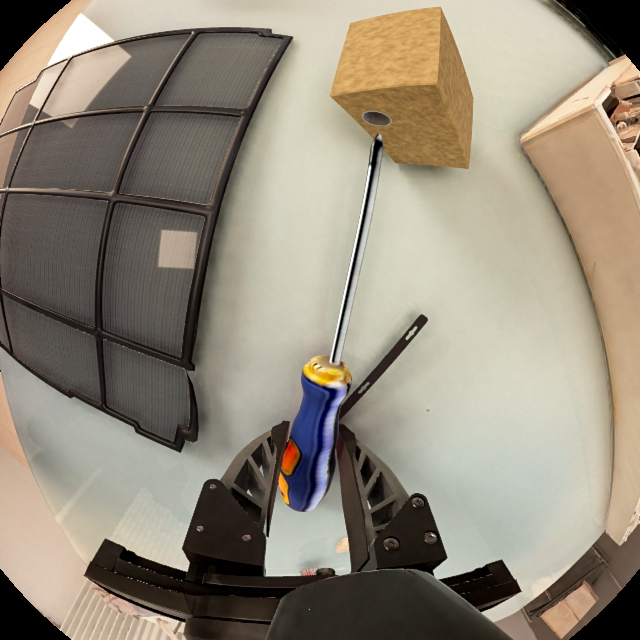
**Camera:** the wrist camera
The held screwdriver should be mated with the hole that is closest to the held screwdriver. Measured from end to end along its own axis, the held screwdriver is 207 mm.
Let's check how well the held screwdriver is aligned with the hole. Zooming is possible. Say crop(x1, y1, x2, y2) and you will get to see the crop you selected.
crop(330, 90, 430, 190)
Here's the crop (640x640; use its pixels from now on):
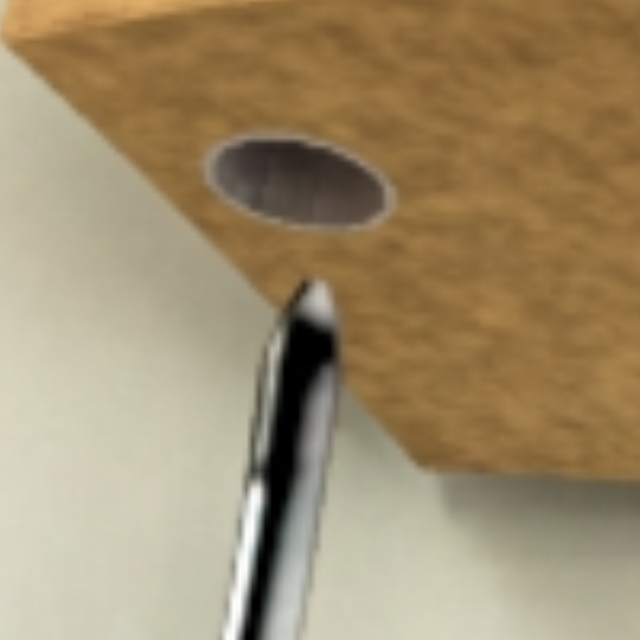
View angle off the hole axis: 59°
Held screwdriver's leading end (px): (316,282)
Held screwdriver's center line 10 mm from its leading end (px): (290,428)

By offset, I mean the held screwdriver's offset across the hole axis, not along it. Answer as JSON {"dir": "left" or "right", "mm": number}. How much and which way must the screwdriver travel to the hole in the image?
{"dir": "left", "mm": 2}

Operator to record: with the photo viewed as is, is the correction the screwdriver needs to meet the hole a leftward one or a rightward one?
Leftward
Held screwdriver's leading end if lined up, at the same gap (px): (281,277)
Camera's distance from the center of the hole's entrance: 12.0 cm
